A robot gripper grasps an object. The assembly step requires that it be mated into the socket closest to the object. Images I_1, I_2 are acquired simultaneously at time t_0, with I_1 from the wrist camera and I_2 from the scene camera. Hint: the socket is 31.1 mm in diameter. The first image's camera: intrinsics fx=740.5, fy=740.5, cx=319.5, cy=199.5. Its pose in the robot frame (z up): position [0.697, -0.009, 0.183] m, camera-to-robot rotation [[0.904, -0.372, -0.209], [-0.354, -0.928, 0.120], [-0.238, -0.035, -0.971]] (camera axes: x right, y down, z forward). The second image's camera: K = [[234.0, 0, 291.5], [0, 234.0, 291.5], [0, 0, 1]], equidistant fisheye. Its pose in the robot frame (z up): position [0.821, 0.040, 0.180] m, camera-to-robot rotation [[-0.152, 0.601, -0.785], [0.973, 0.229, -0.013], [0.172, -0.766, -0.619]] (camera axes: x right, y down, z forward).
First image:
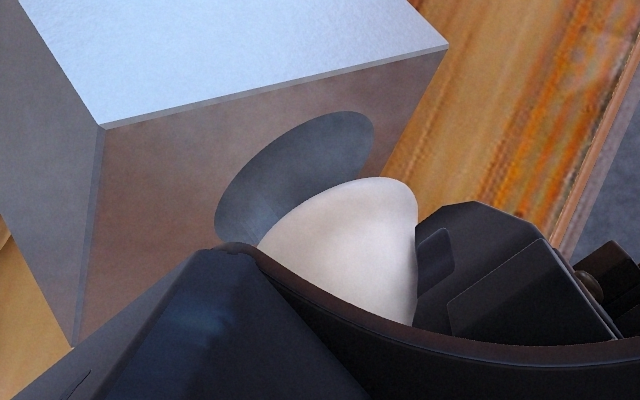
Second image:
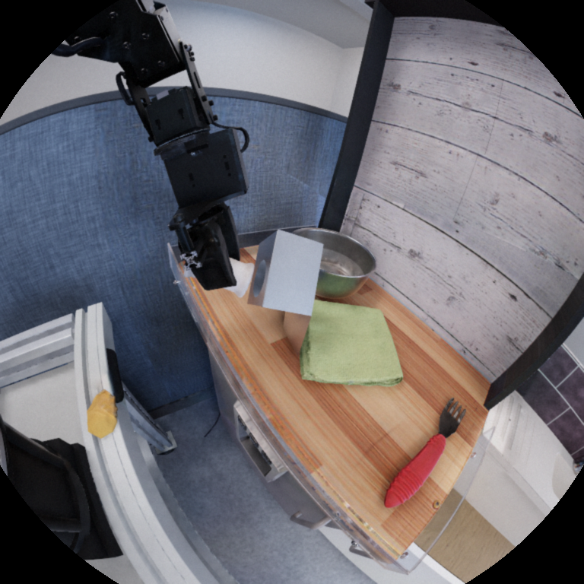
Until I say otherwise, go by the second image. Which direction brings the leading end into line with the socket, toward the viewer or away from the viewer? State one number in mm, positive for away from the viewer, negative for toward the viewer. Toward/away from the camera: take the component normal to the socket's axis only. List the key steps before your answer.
The second image: leading end at (247, 280), socket at (259, 278)
The first image: leading end at (330, 233), socket at (297, 182)
Let g be the gap along the axis, d the offset away from the second image's camera, and s the offset downward in the second image
s ≈ 4.1 mm
In the second image it looks 9.2 mm out along the axis: 0.97 g + 0.25 d = 9.2
In the first image it looks -0.8 mm across the axis (right is positive): -0.7 d + 0.72 s = -0.8
Solving: g = 8.1 mm, d = 5.4 mm
So: -5.4

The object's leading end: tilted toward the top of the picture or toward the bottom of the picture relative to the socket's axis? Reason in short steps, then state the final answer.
Leading end at (247, 280)
10 mm back along its center line: (236, 276)
If it were straight, that would be at (235, 278)
The difference has a component of 1.8 px toward the top of the picture
At about 1.22 px/mm, that's 1.8 / 1.22 = 1.5 mm
Its rear end leans asin(1.5 / 10) = 9° that way, so its leading end points toward the bottom of the picture
So: Down

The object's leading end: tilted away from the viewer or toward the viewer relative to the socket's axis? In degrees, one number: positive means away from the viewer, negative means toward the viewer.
-1

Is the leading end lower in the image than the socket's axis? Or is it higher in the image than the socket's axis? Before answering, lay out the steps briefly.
Leading end at (247, 280), socket at (259, 278)
Gap along the axis ≈ 8.1 mm
Pushed straight in, it lands at (256, 282)
Its miss has a component of 5.0 px toward the bottom of the picture
Scale that way ≈ 1.21 px/mm
Offset = 5.0 / 1.21 = 4.1 mm
So: Lower

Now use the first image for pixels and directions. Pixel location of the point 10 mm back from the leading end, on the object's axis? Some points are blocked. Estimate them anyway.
(358, 282)

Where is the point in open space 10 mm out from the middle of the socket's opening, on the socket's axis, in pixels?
(331, 227)

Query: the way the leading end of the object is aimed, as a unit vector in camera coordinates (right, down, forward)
[-0.44, -0.76, 0.48]

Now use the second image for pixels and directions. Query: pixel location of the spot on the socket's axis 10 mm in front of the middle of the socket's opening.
(247, 275)

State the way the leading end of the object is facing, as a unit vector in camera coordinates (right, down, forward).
[0.87, 0.34, 0.37]

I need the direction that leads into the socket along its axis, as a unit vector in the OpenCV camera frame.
[0.90, 0.20, 0.39]

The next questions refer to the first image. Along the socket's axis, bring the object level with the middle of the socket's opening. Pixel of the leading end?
(304, 198)

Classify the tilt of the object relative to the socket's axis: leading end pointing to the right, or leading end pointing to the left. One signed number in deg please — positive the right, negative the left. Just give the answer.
7

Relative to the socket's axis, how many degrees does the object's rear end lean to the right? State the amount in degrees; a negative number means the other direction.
-7

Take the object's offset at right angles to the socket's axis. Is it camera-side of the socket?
No.

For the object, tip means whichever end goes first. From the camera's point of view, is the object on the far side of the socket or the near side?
The far side
